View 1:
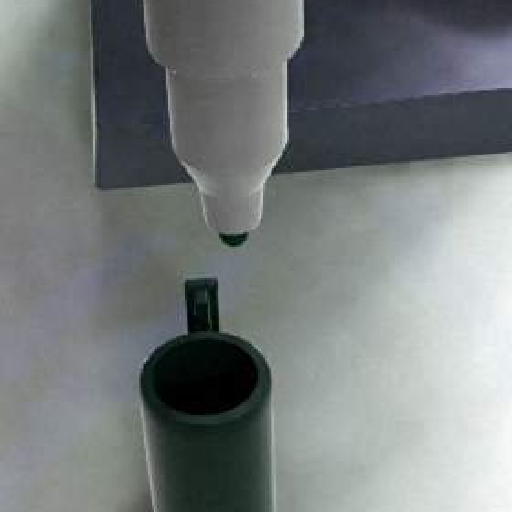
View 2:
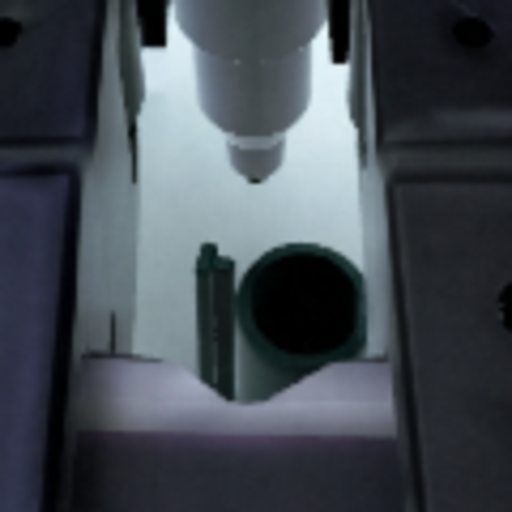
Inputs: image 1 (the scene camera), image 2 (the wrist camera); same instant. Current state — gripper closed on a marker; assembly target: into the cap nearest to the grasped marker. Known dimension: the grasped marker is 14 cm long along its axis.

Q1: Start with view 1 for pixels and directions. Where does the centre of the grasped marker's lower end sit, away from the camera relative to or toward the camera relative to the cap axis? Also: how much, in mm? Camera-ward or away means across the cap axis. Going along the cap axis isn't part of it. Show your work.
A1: View 1: bottom at (234, 242), cap at (204, 376)
View 2: bottom at (256, 176), cap at (304, 303)
Let g be the gap along the axis, d the offset away from view 1's camera, and s the offset to the right in view 1
s ≈ 4.8 mm
In view 1 it looks 16.6 mm out along the axis: 0.7 g + 0.71 d - 0.01 s = 16.6
In view 2 it looks -6.3 mm across the axis (right is positive): -0.99 d + 0.15 s = -6.3
Solving: g = 16.6 mm, d = 7.1 mm
=> away, 7.1 mm
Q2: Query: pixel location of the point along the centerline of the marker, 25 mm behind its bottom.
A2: (226, 74)
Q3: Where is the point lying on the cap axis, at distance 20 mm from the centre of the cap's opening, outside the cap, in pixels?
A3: (196, 261)
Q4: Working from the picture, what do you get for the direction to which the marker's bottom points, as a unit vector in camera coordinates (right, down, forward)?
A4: [0.09, 0.71, 0.69]
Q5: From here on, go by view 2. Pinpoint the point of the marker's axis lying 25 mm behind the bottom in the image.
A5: (251, 34)
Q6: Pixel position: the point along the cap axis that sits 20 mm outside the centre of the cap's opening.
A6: (306, 202)
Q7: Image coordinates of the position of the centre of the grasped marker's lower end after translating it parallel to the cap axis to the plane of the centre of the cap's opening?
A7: (257, 258)
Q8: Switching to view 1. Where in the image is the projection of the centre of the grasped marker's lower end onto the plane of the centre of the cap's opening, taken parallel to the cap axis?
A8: (239, 337)
